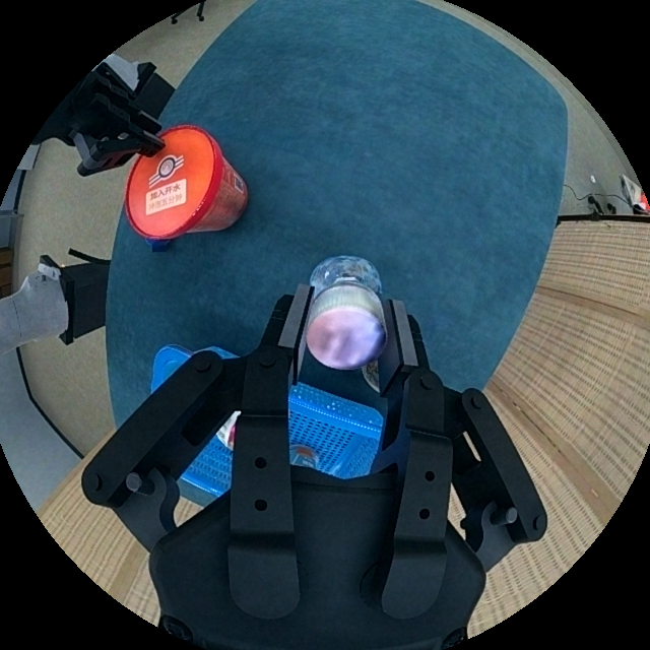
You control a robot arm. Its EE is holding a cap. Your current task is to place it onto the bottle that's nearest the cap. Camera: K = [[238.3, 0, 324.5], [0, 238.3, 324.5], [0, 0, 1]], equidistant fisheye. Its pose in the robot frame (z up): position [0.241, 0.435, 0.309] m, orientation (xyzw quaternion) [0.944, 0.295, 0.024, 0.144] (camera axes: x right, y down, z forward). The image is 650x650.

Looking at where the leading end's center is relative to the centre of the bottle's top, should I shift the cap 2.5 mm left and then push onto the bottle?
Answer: Not yet. That move goes the wrong way. Swing the cap's tail end 2° right and 18° toward the top of the picture, pivoting on its leading end. Shift the cap 2.5 mm right. Then slide it straight on.
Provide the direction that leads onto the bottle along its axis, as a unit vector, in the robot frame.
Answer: [0.00, 0.00, -1.00]
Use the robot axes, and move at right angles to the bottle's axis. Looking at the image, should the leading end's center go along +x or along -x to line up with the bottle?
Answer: +x
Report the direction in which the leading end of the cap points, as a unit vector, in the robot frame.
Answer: [-0.15, 0.28, -0.95]
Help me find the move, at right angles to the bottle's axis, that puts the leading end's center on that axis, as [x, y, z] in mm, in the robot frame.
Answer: [2.4, 1.0, 0.0]
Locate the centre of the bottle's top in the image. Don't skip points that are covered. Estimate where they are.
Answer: [348, 302]
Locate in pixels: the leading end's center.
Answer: [346, 314]
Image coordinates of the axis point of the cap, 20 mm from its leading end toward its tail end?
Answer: [346, 342]
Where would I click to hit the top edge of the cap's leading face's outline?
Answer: [347, 281]
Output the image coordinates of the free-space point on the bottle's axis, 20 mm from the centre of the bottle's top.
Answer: [350, 309]
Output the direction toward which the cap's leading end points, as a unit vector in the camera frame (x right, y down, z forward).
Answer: [0.07, -0.57, 0.82]
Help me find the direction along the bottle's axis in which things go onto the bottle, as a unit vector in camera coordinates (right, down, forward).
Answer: [0.04, -0.29, 0.96]
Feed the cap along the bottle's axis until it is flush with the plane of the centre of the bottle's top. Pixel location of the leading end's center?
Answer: [344, 301]
